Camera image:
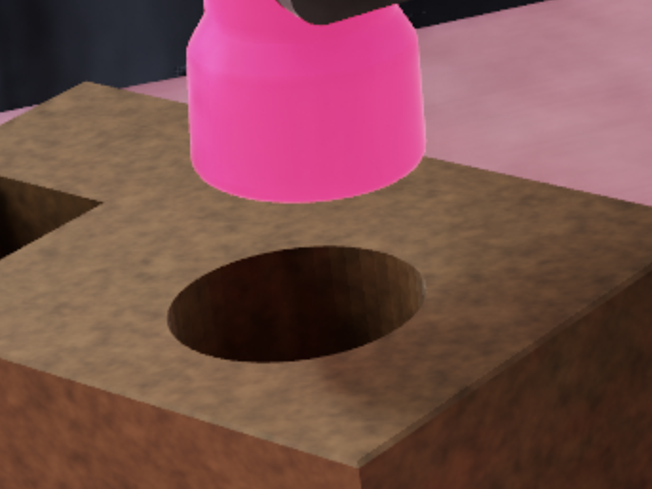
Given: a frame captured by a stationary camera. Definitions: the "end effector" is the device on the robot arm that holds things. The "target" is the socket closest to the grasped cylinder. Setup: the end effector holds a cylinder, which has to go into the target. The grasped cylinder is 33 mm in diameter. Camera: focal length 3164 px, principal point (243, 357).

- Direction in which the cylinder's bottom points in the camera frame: [0.07, 0.91, 0.41]
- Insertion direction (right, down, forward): [0.13, 0.89, 0.44]
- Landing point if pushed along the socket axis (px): (332, 342)
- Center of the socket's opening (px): (296, 302)
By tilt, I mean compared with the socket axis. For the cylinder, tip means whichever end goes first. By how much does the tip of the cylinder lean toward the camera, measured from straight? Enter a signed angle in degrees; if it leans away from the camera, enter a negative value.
2.0°
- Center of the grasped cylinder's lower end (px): (309, 164)
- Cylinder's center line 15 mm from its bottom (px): (303, 62)
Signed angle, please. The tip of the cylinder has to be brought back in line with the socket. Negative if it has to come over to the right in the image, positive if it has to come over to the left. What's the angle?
-3.6°
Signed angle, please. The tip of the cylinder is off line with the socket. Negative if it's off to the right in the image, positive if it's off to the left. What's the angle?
3.6°
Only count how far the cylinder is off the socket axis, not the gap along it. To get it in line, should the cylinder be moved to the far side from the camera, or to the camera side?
To the far side from the camera, 14.9 mm.
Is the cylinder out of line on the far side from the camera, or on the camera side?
On the camera side, 14.9 mm.
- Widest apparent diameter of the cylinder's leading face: 231 px
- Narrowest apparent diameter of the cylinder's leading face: 82 px
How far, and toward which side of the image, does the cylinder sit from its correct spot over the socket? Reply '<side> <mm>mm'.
right 4.5mm
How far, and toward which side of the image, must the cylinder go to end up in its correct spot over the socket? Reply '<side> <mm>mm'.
left 4.5mm
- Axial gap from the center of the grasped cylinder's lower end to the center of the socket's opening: 28.1 mm
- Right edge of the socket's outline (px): (425, 285)
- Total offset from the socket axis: 15.6 mm
